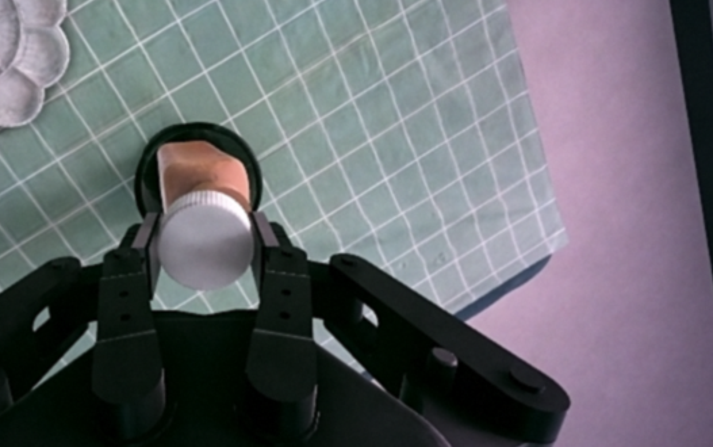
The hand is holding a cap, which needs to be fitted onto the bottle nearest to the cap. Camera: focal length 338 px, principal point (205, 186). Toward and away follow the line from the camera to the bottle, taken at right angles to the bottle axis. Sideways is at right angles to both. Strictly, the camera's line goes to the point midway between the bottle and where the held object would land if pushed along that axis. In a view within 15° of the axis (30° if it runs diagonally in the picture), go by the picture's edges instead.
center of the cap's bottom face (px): (205, 233)
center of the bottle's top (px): (219, 220)
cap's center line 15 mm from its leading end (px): (205, 248)
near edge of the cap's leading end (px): (183, 194)
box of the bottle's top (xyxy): [185, 187, 252, 253]
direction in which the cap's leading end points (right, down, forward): [0.00, -0.29, 0.96]
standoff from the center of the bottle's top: 15 mm
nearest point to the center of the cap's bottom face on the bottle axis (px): (226, 231)
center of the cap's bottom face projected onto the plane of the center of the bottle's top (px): (200, 222)
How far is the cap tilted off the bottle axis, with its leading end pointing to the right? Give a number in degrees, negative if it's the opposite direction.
10.2
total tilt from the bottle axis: 10.3 degrees
